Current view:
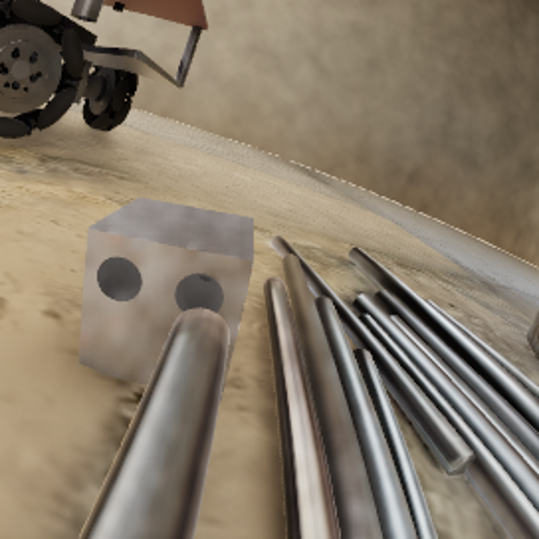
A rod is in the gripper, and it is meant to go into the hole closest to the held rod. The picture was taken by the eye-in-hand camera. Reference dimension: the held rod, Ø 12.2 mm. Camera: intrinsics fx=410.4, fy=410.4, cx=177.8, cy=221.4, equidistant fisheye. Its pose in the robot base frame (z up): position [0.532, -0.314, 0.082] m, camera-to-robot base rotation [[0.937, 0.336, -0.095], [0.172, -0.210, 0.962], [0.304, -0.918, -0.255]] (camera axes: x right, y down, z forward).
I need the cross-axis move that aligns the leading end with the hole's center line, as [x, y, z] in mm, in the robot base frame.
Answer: [-2.8, 0.0, -2.5]
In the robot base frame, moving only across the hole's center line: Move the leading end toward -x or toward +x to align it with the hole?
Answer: -x
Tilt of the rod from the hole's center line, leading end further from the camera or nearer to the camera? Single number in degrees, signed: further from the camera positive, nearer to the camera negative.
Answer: -2
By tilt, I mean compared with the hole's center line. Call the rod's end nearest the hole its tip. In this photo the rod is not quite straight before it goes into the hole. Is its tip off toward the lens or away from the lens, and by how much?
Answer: Toward the lens, 2°
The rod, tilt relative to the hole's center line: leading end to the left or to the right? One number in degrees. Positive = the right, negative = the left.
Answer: 0
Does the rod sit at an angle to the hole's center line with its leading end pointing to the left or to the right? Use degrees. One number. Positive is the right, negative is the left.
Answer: 0
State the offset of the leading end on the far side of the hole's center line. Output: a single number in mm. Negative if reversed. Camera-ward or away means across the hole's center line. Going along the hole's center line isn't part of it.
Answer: -2
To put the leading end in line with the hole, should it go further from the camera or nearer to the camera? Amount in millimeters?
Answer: 2 mm further
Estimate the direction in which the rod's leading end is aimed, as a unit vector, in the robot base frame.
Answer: [0.00, 1.00, 0.04]
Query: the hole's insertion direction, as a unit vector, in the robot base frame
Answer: [0.00, 1.00, 0.00]
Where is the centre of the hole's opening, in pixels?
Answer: x=199, y=296
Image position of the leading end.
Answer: x=201, y=331
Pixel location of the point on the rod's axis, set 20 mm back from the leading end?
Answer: x=185, y=387
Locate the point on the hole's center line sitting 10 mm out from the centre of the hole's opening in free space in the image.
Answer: x=194, y=312
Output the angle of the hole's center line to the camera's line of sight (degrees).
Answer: 24
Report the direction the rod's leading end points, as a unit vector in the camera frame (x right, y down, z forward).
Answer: [0.19, -0.24, 0.95]
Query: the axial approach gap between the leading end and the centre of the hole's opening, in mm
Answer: 23
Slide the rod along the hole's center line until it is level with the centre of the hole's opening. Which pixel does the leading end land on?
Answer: x=212, y=291
